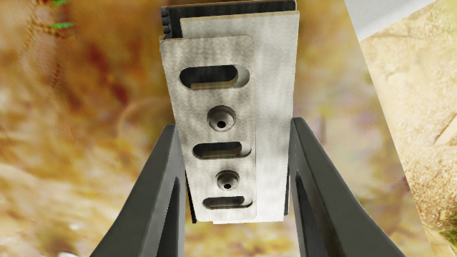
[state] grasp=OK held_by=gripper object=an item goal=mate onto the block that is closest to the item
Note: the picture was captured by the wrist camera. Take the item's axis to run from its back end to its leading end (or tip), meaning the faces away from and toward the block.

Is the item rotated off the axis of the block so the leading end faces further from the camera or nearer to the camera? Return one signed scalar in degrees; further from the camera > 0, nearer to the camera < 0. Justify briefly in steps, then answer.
If it were straight, the item would be seen about 28° from end-on
It's seen about 40° from end-on
Its back end leans 40 - 28 = 12° further from the camera, so its leading end points nearer to the camera
So: -12
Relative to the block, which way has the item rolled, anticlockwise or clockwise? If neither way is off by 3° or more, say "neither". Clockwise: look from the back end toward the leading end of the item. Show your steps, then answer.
Across its leading end, its midline runs from x=183, y=144 to x=288, y=138
Matched to the block, that would run from x=183, y=144 to x=288, y=137
So it's rolled about 1° clockwise
So: neither
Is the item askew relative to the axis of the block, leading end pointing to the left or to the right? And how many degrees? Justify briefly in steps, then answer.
Leading end at x=235, y=141
10 mm back along its center line: x=236, y=162
If it were straight, that would be at x=235, y=157
The difference has a component of 0.7 px to the right
At about 3.29 px/mm, that's 0.7 / 3.29 = 0.2 mm
Its back end leans asin(0.2 / 10) = 1° that way, so its leading end points to the left
So: Left, 1°
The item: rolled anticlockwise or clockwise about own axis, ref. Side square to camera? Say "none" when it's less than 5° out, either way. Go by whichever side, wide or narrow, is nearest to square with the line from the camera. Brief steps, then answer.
Across its leading end, its midline runs from x=183, y=144 to x=288, y=138
Square to the camera, that would run from x=183, y=143 to x=288, y=139
So it's rolled about 1° anticlockwise
So: none
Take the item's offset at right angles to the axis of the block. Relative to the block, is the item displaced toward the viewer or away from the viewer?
Toward the viewer
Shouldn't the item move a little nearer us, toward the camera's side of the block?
No
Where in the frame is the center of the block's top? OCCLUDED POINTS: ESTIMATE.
x=235, y=128
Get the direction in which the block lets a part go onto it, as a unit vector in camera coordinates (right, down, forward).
[0.02, -0.44, 0.90]
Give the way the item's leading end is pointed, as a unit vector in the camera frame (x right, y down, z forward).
[0.00, -0.60, 0.80]
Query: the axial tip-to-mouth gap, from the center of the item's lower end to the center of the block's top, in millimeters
13.8 mm
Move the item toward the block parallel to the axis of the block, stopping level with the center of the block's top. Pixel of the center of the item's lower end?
x=235, y=123
